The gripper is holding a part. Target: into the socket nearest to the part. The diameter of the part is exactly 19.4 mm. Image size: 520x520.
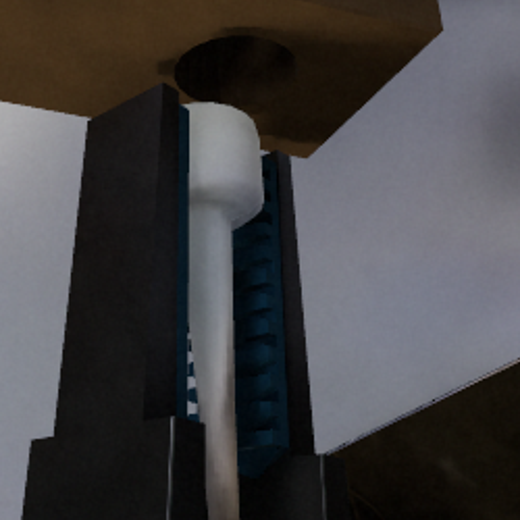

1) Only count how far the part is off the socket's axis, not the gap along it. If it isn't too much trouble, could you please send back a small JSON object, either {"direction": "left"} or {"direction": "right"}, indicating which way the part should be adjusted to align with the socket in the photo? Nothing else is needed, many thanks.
{"direction": "right"}
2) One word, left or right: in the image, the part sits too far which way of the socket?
left
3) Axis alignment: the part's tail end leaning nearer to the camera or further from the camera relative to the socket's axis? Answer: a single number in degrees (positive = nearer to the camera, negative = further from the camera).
2
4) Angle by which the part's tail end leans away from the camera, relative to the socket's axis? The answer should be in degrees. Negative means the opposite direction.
-2
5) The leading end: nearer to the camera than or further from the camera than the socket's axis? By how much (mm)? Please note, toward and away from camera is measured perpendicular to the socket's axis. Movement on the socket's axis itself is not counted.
0.3 mm further
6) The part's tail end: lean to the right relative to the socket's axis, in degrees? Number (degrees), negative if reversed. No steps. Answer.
2
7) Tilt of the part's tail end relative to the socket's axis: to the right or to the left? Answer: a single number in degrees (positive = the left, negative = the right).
-2
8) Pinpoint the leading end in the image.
(198, 135)
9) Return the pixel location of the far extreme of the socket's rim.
(235, 106)
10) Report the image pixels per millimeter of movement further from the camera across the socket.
3.4
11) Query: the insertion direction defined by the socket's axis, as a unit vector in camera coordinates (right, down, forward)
[0.02, -0.89, 0.46]
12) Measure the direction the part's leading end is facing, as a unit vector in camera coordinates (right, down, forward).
[-0.02, -0.87, 0.50]
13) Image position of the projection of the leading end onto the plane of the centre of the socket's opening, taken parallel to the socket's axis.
(197, 75)
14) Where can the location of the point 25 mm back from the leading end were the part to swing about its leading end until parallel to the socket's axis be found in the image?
(200, 278)
